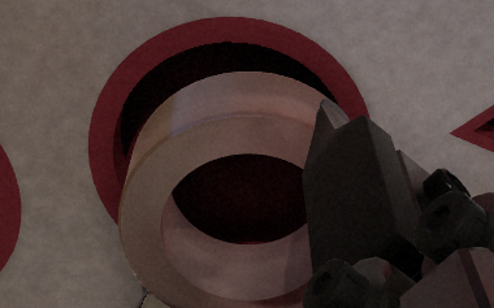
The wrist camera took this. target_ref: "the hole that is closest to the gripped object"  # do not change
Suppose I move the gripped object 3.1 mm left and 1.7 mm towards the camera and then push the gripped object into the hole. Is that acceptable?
Not yet. Swing the gripped object's tail end 4 deg towards the camera, pivoting on its leading end. Then make that move, and slide it straight in.
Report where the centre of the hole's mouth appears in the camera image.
(232, 157)
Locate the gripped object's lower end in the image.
(248, 179)
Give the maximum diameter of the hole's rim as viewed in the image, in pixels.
237 px
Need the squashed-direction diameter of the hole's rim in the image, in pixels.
215 px
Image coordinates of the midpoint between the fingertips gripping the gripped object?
(252, 192)
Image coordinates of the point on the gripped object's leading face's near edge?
(251, 70)
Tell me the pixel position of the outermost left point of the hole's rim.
(112, 155)
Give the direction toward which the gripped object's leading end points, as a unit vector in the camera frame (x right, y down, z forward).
[-0.04, -0.51, 0.86]
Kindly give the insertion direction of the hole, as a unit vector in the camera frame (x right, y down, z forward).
[-0.04, -0.44, 0.90]
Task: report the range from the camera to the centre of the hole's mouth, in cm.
14.8 cm
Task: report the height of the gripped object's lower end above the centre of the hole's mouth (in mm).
5.8 mm
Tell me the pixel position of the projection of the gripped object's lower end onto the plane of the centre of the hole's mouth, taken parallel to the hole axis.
(248, 166)
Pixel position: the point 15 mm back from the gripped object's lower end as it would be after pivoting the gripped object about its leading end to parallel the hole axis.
(248, 219)
